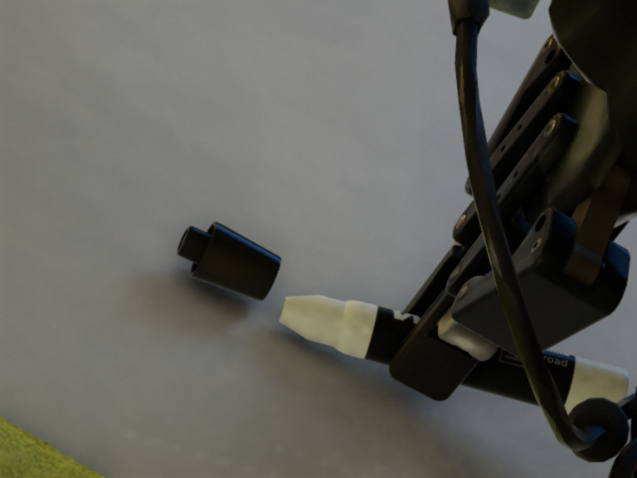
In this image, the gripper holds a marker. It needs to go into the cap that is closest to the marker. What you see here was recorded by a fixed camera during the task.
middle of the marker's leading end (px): [282, 309]
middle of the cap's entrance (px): [270, 279]
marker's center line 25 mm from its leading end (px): [359, 329]
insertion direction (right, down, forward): [-0.90, -0.41, -0.16]
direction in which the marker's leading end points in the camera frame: [-0.97, -0.26, -0.03]
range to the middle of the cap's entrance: 74.7 cm
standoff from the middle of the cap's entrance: 0.68 cm
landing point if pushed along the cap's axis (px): [262, 300]
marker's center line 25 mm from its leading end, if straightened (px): [354, 341]

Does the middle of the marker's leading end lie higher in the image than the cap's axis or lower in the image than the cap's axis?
lower

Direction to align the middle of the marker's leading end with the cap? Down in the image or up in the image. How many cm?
0.70 cm up

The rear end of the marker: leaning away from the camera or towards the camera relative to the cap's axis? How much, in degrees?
8 degrees towards

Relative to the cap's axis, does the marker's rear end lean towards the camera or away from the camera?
towards

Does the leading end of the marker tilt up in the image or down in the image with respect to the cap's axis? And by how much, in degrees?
9 degrees down

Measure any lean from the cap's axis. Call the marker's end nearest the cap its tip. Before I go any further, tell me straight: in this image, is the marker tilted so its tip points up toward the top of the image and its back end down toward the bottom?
No
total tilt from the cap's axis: 12 degrees
